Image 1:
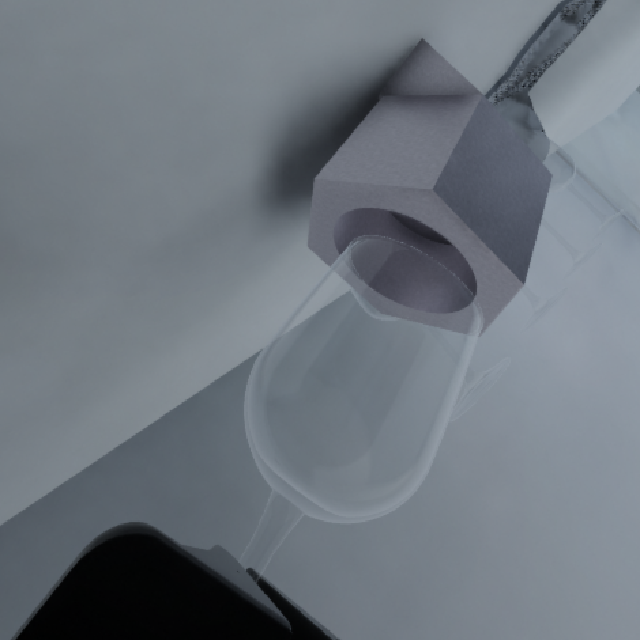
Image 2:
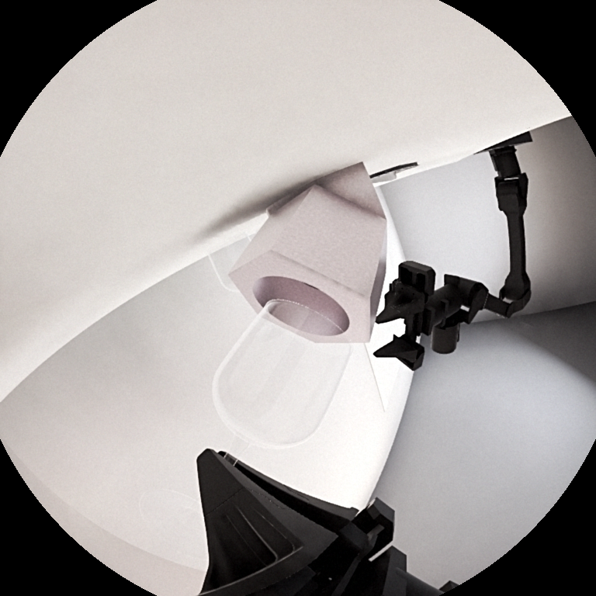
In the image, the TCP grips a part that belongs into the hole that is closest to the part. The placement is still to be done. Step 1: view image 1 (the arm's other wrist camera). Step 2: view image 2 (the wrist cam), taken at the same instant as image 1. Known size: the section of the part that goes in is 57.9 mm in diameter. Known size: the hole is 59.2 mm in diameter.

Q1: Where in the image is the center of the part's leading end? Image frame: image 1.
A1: (412, 287)
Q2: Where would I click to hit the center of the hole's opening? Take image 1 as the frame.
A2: (401, 264)
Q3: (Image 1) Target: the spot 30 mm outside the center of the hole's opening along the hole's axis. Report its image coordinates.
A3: (364, 336)
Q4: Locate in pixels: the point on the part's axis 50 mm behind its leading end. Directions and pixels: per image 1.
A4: (327, 433)
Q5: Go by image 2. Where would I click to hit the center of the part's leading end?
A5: (308, 330)
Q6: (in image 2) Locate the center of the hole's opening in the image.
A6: (299, 310)
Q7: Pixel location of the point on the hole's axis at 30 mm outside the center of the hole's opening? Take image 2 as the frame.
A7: (277, 357)
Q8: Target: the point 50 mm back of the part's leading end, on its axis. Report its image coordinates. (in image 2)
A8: (260, 410)
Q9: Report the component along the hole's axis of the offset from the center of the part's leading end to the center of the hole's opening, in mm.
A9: 9 mm
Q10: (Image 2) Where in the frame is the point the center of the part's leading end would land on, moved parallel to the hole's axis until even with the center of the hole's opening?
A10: (314, 316)
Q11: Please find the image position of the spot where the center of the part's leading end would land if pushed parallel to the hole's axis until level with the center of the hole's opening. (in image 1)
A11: (422, 266)
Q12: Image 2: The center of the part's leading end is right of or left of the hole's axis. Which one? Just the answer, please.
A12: Right
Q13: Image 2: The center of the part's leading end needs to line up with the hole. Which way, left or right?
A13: Left
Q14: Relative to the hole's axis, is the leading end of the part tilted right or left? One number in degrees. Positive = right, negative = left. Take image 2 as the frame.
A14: 7
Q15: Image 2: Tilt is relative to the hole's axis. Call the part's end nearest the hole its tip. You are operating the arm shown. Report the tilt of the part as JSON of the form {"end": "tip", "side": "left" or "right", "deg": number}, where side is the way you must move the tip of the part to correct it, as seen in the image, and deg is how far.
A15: {"end": "tip", "side": "left", "deg": 7}
